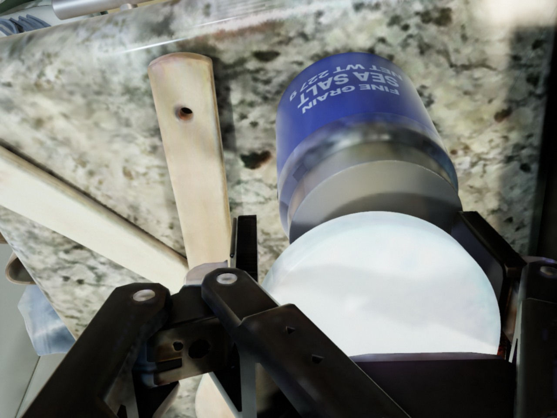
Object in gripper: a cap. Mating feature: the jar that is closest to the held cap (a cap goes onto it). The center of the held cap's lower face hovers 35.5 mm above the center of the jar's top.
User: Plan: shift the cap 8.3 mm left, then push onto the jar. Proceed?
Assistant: Not yet. That move goes the wrong way. Swing the cap's tail end 6° left and 20° away from the camera, pivoting on its leading end. Shift the cap 8.3 mm right. Then push it straight on.
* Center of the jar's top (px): (376, 235)
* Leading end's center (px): (369, 322)
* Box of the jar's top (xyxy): [289, 161, 464, 295]
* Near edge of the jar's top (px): (359, 163)
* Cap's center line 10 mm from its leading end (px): (377, 341)
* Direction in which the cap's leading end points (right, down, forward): [-0.04, -0.29, 0.96]
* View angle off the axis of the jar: 42°
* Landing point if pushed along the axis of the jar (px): (351, 239)
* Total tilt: 21°
